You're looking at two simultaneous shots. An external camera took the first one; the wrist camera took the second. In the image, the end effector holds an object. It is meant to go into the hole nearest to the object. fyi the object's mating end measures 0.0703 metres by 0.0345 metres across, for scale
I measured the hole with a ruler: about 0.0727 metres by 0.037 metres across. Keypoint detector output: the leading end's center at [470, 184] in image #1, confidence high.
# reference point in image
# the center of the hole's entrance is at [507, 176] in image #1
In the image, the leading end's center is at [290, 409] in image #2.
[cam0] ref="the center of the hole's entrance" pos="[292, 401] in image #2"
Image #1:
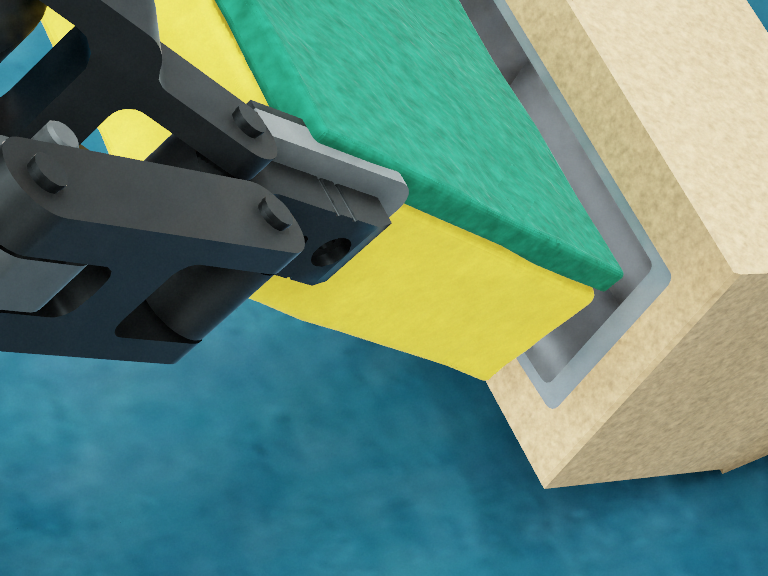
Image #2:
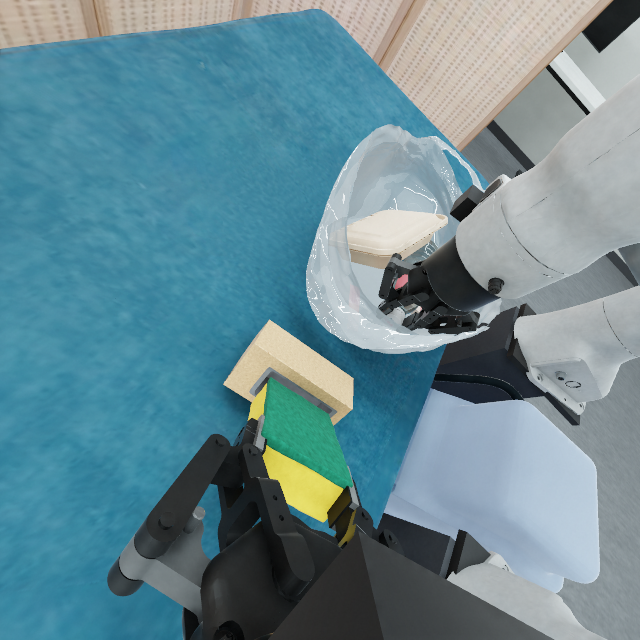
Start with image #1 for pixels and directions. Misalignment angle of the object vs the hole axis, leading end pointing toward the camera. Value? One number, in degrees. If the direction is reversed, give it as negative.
-18

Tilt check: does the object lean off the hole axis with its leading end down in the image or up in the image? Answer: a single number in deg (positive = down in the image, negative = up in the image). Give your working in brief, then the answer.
Leading end at [470, 184]
50 mm back along its center line: [322, 113]
If it were straight, that would be at [251, 185]
The difference has a component of 71.7 px up in the image
At about 5.95 px/mm, that's 71.7 / 5.95 = 12.1 mm
Its back end leans asin(12.1 / 50) = 14° that way, so its leading end points down in the image
So: 14

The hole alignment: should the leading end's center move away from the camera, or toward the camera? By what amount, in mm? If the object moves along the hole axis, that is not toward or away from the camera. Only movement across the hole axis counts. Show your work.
Image #1: leading end at [470, 184], hole at [507, 176]
Image #2: leading end at [290, 409], hole at [292, 401]
Let g be the gap along the axis, d the offset away from image #1's camera, and s the offset downward in image #1
s ≈ 1.4 mm
In image #1 it looks 6.8 mm out along the axis: 0.74 g + 0.68 d = 6.8
In image #2 it looks -0.1 mm across the axis (right is positive): -0.88 d + 0.47 s = -0.1
Solving: g = 8.4 mm, d = 0.9 mm
So: 0.9 mm toward
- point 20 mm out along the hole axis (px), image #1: [425, 177]
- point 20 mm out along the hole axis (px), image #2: [288, 416]
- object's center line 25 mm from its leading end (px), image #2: [291, 422]
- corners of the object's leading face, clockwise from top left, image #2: [270, 375], [328, 413], [308, 440], [250, 404]
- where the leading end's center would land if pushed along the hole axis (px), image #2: [292, 403]
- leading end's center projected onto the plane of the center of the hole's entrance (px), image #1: [504, 184]

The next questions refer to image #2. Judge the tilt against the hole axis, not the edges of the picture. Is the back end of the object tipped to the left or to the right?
right

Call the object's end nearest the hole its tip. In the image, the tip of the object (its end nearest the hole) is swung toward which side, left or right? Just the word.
left

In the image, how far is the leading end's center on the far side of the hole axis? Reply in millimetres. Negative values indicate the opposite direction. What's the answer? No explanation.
1.6

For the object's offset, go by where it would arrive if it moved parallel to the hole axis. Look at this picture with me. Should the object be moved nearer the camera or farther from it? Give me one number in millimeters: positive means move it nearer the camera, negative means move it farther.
+1.6 mm
